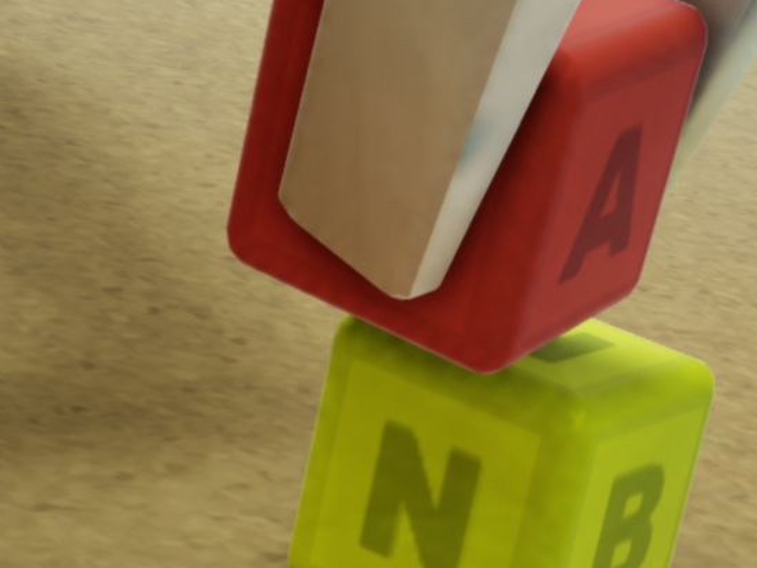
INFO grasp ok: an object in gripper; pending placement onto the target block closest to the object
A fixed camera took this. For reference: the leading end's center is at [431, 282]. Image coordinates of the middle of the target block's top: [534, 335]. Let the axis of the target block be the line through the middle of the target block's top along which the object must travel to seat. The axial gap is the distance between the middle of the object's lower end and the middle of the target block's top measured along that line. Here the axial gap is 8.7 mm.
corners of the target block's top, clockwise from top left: [341, 307], [493, 274], [719, 361], [582, 405]
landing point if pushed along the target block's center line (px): [415, 358]
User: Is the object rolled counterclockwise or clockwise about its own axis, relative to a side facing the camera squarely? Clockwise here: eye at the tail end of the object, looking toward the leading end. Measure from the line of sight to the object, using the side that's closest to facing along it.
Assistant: clockwise
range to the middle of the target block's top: 28.3 cm
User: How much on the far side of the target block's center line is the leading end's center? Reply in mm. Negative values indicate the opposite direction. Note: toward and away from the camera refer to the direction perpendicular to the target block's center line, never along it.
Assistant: -18.8
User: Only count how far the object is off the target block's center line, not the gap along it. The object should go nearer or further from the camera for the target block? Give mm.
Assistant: Further, 18.8 mm.
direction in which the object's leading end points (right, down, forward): [-0.24, 0.88, 0.41]
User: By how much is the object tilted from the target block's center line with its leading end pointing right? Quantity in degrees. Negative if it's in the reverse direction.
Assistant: -2
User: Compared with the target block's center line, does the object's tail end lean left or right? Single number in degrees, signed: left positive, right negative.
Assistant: -2
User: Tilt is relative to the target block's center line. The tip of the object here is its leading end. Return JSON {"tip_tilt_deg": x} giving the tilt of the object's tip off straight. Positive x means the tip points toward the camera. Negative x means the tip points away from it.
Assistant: {"tip_tilt_deg": -8}
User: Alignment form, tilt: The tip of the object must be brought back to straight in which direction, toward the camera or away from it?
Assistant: The tip must be brought back 8° toward the camera.
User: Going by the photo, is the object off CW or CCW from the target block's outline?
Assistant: It's off 5° CCW.
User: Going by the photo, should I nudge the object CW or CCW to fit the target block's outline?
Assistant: Nudge it 5° CW.
